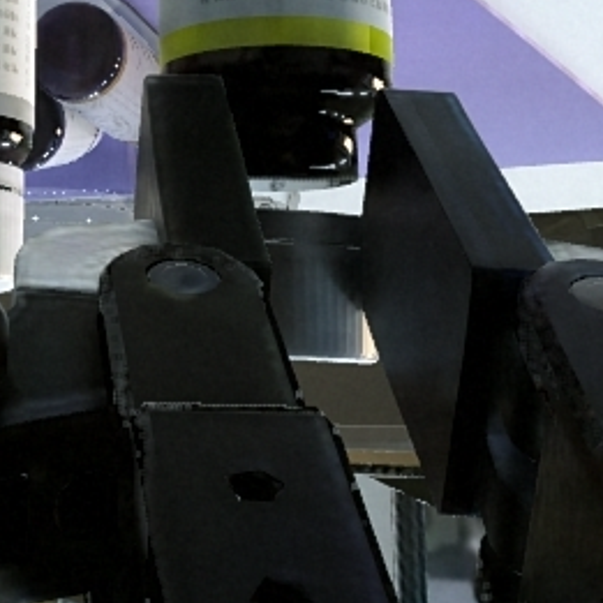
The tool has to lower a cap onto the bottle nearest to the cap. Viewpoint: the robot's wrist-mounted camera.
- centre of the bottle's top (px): [278, 179]
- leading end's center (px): [273, 216]
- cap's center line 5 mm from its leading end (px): [272, 267]
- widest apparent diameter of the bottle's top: 161 px
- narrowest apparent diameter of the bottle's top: 26 px
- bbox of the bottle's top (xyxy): [198, 165, 359, 191]
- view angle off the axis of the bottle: 81°
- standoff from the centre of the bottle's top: 3.8 mm
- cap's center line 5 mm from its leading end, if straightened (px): [274, 267]
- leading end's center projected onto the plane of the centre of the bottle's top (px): [272, 179]
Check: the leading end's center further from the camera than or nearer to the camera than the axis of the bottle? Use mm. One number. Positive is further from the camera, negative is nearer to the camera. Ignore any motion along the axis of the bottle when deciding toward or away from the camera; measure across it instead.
+0.3
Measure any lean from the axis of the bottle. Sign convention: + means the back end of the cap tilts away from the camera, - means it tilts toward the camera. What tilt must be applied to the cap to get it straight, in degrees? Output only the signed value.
-4
